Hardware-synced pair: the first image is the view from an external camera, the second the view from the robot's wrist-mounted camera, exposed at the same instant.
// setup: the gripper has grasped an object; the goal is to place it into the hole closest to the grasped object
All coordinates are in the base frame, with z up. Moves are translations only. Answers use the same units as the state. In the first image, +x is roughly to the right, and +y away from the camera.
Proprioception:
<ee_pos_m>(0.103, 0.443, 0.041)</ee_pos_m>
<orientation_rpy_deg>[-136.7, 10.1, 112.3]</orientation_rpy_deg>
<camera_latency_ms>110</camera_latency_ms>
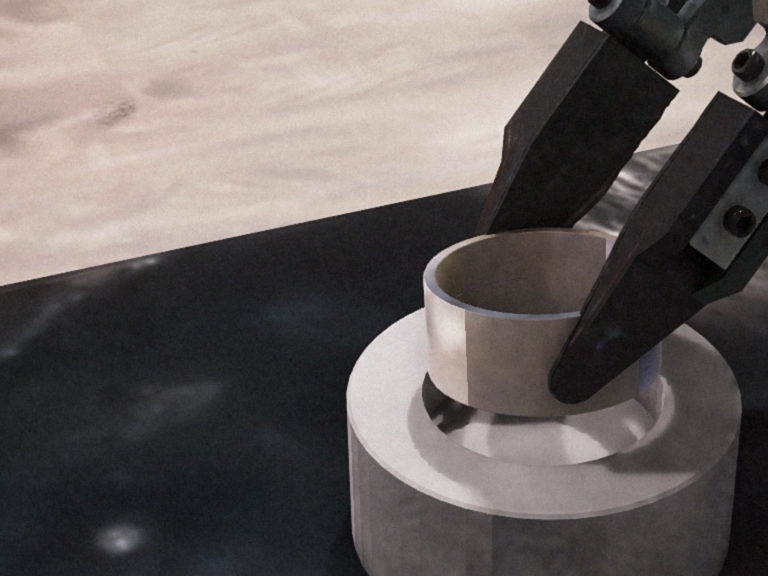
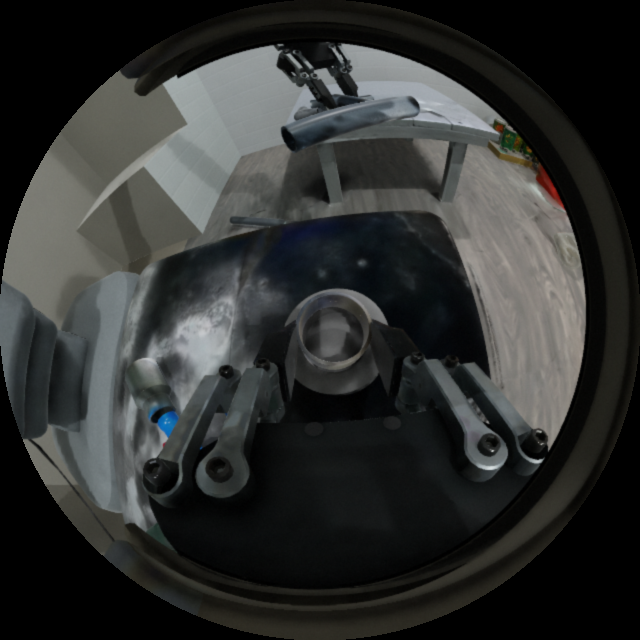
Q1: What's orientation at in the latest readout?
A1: [-136.7, 10.1, 112.3]

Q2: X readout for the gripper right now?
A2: 0.103

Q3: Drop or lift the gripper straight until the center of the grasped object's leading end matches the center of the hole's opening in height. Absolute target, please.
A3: (0.103, 0.443, 0.035)
